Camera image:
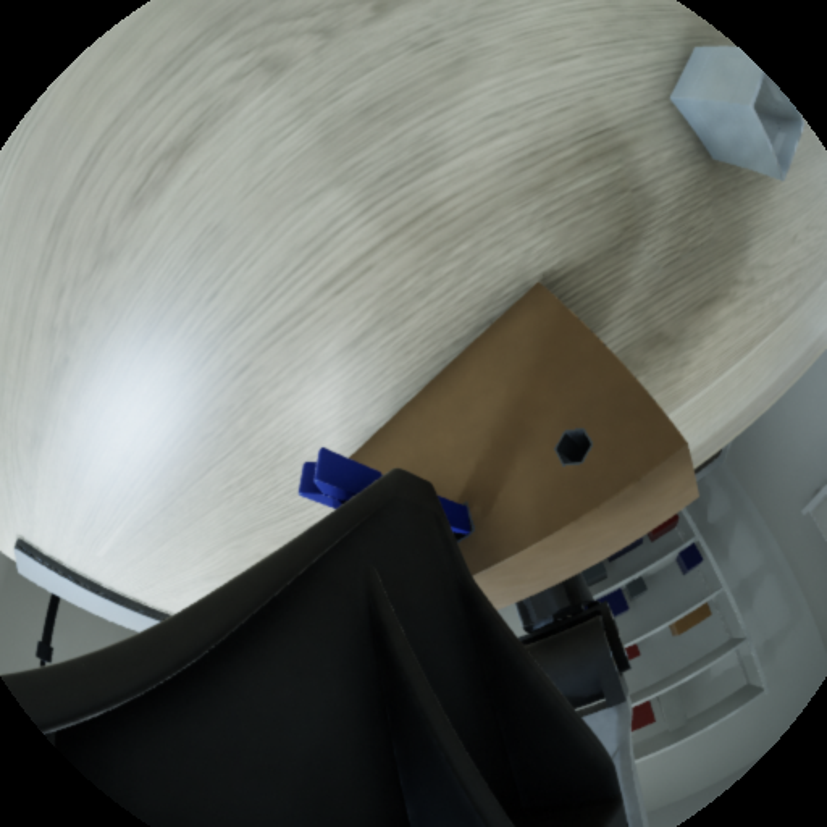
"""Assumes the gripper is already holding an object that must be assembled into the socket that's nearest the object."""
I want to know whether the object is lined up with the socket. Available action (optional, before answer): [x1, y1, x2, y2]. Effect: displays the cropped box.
[320, 420, 500, 600]
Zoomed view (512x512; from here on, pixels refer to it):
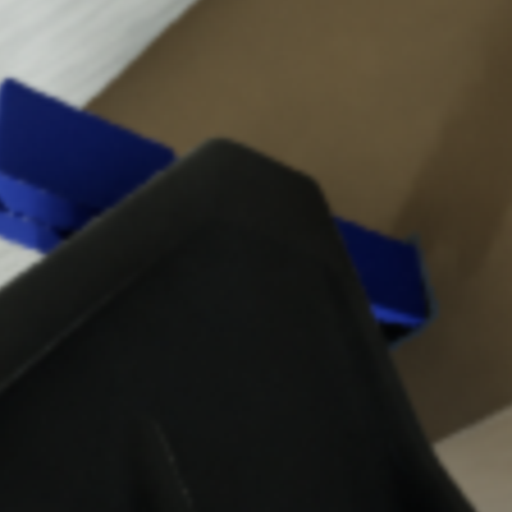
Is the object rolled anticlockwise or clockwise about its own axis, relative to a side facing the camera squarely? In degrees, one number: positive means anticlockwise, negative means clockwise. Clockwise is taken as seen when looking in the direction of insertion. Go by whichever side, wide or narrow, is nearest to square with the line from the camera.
32
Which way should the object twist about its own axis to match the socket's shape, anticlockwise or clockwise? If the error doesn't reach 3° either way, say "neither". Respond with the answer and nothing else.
Anticlockwise
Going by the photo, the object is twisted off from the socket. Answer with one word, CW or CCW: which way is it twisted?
CW
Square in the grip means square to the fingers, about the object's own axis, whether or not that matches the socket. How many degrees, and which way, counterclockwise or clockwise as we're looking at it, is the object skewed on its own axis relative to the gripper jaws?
10 degrees clockwise
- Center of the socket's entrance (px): x=378, y=304
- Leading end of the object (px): x=382, y=301
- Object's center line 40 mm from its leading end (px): x=25, y=169
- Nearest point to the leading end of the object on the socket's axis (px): x=366, y=300
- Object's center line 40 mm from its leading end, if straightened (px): x=22, y=176
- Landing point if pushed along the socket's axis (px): x=394, y=305
